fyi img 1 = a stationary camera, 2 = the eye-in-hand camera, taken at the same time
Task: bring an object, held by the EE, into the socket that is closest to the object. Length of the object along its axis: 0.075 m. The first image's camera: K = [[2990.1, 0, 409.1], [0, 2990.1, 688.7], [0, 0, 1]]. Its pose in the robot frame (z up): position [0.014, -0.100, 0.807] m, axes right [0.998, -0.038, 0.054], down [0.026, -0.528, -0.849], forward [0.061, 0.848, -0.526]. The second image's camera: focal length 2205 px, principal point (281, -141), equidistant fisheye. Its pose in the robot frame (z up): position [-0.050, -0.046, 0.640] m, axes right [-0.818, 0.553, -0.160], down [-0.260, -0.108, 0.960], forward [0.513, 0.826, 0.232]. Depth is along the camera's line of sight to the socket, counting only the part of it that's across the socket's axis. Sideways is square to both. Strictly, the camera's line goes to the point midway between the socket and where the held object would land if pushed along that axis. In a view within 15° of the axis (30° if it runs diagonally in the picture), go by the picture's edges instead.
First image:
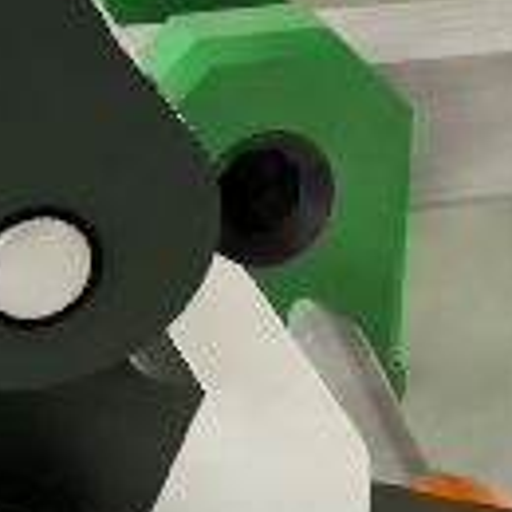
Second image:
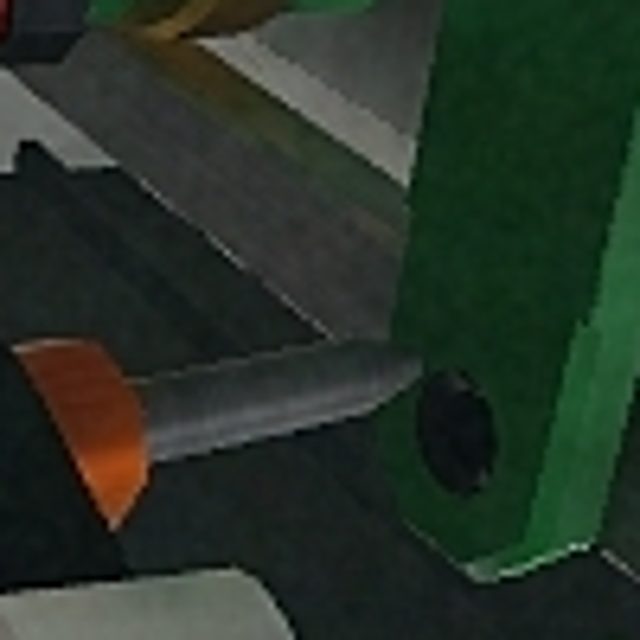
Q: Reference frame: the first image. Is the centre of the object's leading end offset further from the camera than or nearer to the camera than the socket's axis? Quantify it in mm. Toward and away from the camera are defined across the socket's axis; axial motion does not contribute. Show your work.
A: The first image: leading end at (307, 315), socket at (266, 200)
The second image: leading end at (408, 363), socket at (455, 432)
Let g be the gap along the axis, d the offset away from the first image's camera, and s the offset to the right in the first image
s ≈ -3.7 mm
In the first image it looks 7.8 mm out along the axis: 0.52 g + 0.85 d + 0.01 s = 7.8
In the second image it looks 2.5 mm out along the axis: 0.79 g + 0.07 d + 0.61 s = 2.5
Solving: g = 5.5 mm, d = 5.9 mm
So: Further, 5.9 mm

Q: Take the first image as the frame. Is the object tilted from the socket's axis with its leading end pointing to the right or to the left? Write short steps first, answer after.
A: Leading end at (307, 315)
20 mm back along its center line: (376, 457)
If it were straight, that would be at (422, 436)
The difference has a component of 46.9 px to the left
At about 15.05 px/mm, that's 46.9 / 15.05 = 3.1 mm
Its rear end leans asin(3.1 / 20) = 9° that way, so its leading end points to the right
So: Right
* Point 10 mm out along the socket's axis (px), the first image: (320, 254)
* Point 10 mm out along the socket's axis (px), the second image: (357, 452)
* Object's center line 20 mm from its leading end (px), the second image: (223, 404)
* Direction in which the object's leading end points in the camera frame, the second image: [0.71, 0.01, 0.70]
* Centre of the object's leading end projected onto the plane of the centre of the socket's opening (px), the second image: (462, 354)
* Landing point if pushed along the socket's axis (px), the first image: (277, 284)

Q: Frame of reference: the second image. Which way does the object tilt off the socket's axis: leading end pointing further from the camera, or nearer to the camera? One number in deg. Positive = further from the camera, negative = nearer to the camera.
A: +9

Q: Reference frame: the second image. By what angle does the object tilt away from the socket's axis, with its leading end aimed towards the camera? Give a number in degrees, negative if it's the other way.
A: -9
